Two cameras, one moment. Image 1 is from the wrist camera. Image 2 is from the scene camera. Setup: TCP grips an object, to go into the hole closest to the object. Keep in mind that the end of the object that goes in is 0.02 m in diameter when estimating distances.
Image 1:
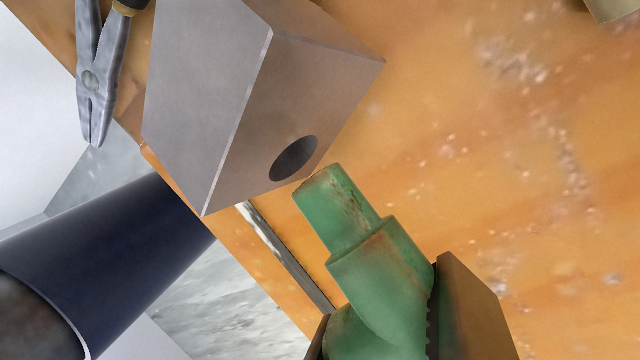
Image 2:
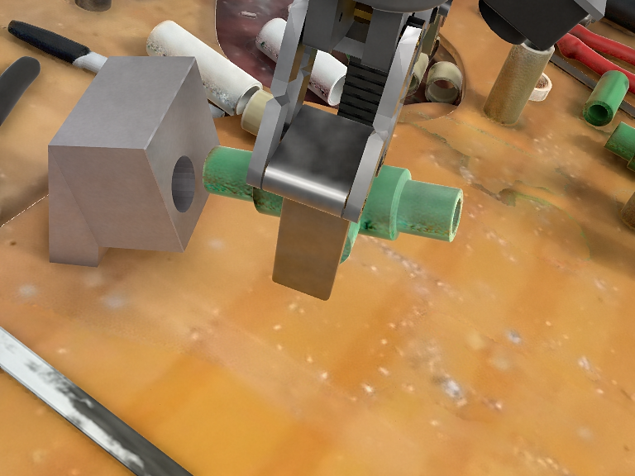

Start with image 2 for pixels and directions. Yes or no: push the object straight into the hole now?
No. Tilt the object's rear end 7° toward the top of the picture and 6° to the far side, pivoting on its leading end. Move the object 0.7 cm toward the bottom of the picture. Then guide it straight in.
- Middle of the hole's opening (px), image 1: [294, 159]
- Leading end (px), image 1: [314, 179]
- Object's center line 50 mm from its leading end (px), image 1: [410, 308]
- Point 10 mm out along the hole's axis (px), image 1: [311, 177]
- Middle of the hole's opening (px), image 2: [183, 184]
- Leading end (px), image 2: [214, 169]
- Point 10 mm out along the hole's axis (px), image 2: [206, 185]
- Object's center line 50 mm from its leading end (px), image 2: [328, 190]
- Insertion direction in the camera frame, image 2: [-0.97, -0.06, 0.23]
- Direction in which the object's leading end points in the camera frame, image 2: [-0.93, -0.19, 0.32]
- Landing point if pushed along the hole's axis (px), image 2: [184, 168]
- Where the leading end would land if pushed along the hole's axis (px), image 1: [290, 153]
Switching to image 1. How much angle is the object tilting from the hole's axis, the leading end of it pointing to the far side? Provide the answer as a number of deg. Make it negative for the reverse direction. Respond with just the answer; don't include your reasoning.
-6
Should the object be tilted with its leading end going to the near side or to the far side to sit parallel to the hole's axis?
Far side
